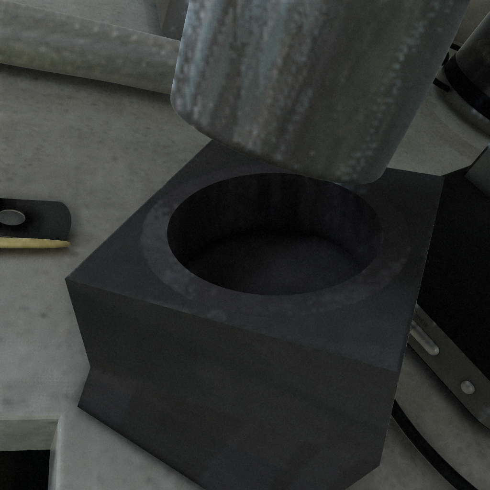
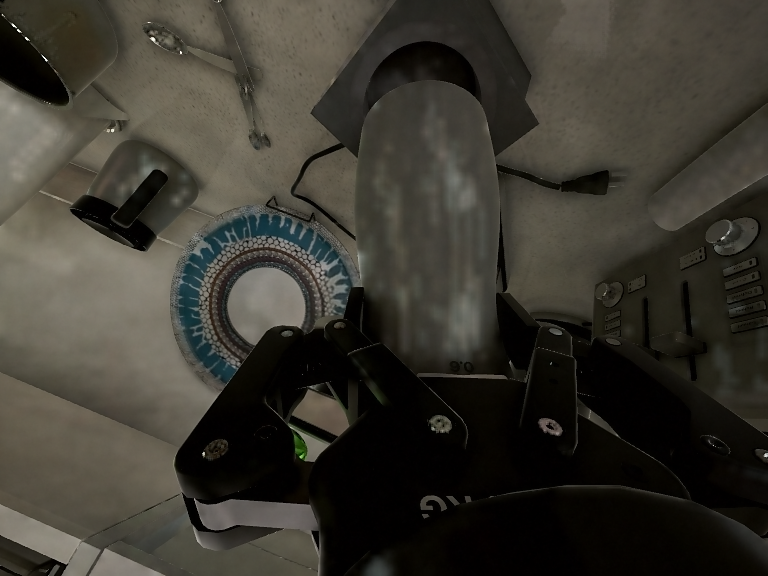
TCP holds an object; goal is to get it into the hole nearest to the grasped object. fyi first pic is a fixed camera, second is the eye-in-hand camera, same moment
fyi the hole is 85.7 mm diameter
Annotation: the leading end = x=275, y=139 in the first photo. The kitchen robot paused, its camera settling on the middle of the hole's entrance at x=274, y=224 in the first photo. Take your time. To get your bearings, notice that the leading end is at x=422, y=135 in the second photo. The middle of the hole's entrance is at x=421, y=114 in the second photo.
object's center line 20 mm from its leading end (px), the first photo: x=294, y=86
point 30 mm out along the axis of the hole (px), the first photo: x=274, y=156
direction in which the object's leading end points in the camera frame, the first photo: [-0.32, 0.86, 0.40]
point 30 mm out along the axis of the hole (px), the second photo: x=421, y=131
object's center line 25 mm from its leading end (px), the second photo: x=423, y=166
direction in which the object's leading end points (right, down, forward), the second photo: [0.02, -0.94, 0.33]
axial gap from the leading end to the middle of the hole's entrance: 36 mm
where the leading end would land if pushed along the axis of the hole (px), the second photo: x=421, y=115
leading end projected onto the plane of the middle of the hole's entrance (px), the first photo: x=274, y=223
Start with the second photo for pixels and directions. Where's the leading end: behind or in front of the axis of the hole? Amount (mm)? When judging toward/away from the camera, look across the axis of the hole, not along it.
0 mm
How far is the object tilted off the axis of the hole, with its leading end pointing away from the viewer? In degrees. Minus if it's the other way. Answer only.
-23.0
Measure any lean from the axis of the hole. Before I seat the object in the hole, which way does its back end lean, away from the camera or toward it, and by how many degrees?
Away from the camera, by 23.0 degrees.
